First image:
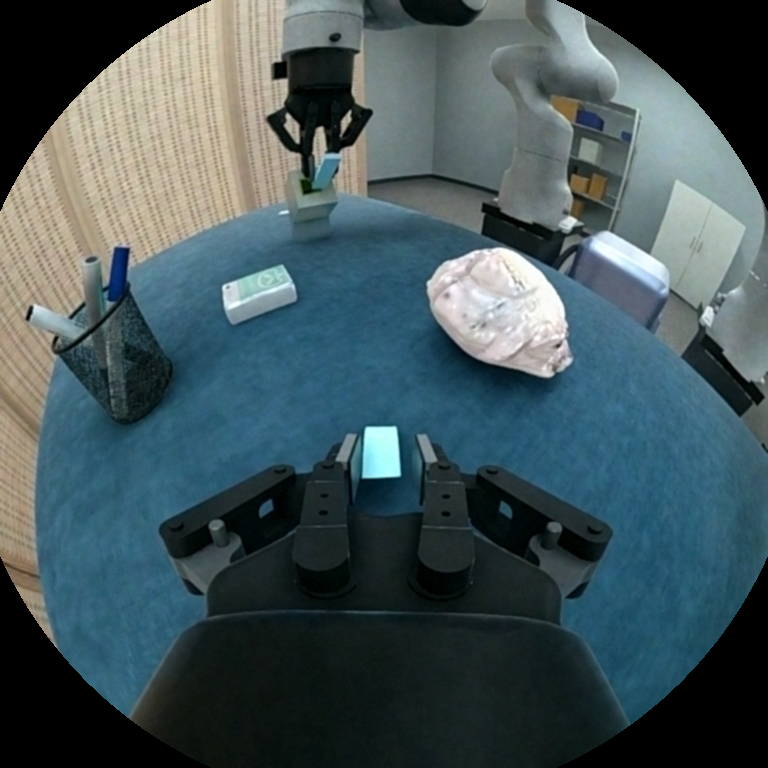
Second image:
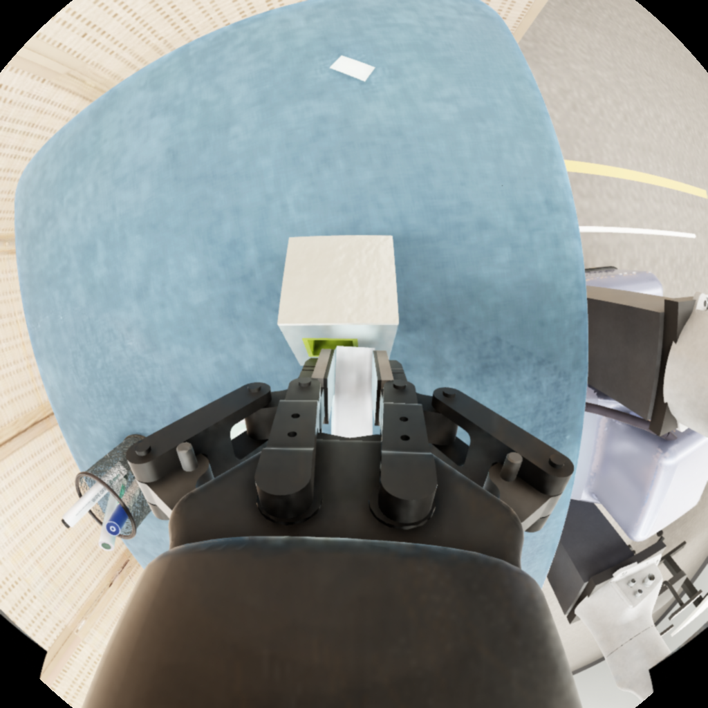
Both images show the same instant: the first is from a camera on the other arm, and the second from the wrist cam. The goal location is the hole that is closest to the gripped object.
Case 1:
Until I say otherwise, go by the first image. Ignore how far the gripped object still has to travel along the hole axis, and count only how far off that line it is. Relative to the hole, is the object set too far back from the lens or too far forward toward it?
Too far back from the lens, 8 mm.
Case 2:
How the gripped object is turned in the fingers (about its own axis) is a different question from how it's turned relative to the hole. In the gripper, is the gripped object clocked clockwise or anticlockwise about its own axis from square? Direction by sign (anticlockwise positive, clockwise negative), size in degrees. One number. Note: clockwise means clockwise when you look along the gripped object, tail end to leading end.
-9
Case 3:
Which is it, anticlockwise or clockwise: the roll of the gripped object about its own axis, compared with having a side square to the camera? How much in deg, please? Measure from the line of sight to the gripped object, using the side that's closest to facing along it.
26 deg anticlockwise
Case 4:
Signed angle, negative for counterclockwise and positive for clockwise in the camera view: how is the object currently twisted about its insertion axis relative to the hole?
9°
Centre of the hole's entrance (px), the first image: [310, 185]
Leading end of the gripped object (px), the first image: [318, 182]
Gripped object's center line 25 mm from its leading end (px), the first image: [323, 174]
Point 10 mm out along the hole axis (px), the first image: [311, 182]
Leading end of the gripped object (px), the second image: [353, 351]
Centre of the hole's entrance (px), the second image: [331, 348]
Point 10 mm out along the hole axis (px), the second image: [331, 365]
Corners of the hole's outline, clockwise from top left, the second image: [306, 340], [352, 339], [353, 355], [313, 355]
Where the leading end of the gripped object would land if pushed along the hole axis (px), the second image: [353, 347]
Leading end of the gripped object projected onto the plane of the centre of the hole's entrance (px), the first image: [318, 183]
